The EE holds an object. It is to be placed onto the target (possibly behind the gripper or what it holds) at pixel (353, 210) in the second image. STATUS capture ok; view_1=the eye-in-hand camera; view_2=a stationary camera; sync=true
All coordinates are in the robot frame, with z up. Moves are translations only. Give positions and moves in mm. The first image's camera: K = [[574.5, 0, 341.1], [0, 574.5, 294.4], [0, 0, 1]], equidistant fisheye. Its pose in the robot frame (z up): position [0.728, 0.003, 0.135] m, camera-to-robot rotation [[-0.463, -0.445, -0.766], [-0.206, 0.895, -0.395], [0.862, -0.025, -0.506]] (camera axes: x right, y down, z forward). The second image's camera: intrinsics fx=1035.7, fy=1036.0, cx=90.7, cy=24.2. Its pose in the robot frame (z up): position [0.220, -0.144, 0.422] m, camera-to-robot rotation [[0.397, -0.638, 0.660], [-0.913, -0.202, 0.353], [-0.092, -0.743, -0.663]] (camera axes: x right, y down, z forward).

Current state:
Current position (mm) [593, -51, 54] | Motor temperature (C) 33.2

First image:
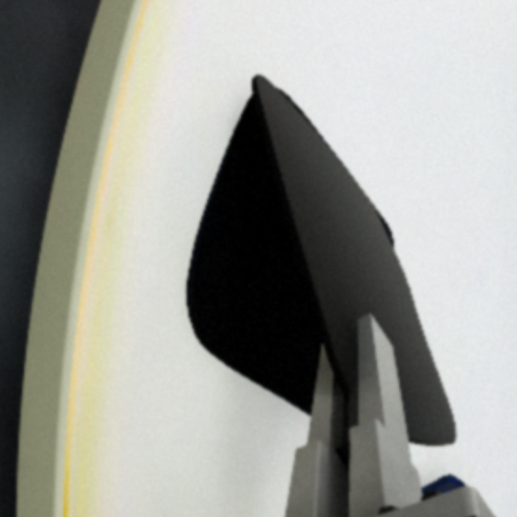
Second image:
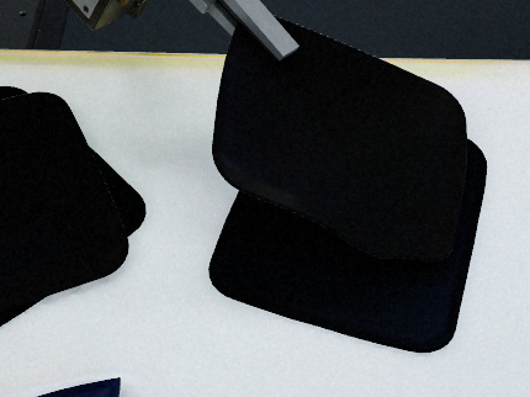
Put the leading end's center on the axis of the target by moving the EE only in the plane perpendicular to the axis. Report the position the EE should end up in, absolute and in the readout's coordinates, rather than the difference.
[577, -62, 54]
